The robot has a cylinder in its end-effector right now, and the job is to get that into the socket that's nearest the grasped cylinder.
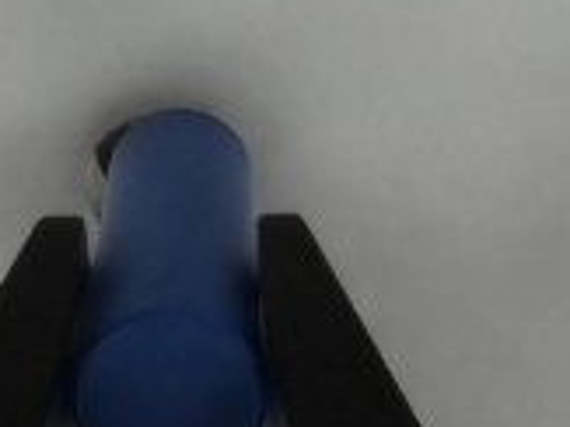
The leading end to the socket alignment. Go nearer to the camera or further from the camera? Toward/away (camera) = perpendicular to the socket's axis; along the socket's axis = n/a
Further

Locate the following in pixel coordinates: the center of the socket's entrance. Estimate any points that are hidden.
[158, 184]

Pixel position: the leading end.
[180, 174]

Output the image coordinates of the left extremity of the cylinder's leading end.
[109, 170]

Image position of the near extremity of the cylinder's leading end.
[184, 106]

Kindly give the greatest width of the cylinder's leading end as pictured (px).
143 px

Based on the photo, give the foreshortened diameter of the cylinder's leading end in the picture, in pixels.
134 px

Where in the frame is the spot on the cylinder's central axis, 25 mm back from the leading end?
[176, 268]

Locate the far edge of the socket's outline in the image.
[154, 252]

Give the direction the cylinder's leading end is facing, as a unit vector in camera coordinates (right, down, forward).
[0.05, -0.19, 0.98]

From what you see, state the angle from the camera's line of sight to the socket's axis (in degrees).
22 deg

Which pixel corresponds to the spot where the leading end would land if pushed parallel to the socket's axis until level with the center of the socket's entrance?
[181, 156]
